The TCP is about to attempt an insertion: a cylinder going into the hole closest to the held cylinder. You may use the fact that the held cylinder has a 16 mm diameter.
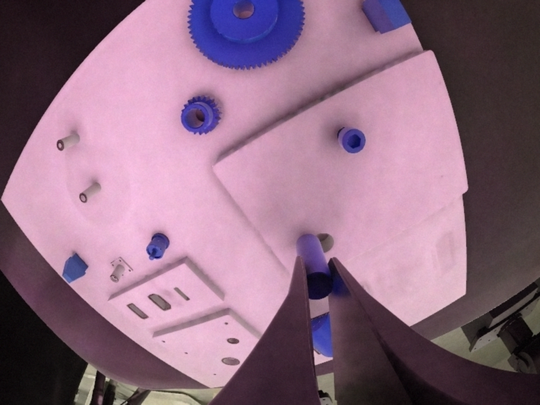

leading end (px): [307, 245]
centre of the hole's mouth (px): [321, 243]
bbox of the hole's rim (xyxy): [309, 233, 333, 253]
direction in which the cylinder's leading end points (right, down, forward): [0.05, -0.24, 0.97]
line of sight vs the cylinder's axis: 25 degrees
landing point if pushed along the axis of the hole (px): [306, 240]
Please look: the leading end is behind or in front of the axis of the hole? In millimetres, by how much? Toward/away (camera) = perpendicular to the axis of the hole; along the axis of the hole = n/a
in front, 6.1 mm
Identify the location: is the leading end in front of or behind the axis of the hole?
in front
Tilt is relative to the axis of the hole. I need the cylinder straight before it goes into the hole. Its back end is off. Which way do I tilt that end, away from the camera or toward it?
Away from the camera.
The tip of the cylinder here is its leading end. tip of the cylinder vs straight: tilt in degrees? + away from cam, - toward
+13°
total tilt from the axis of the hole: 13 degrees
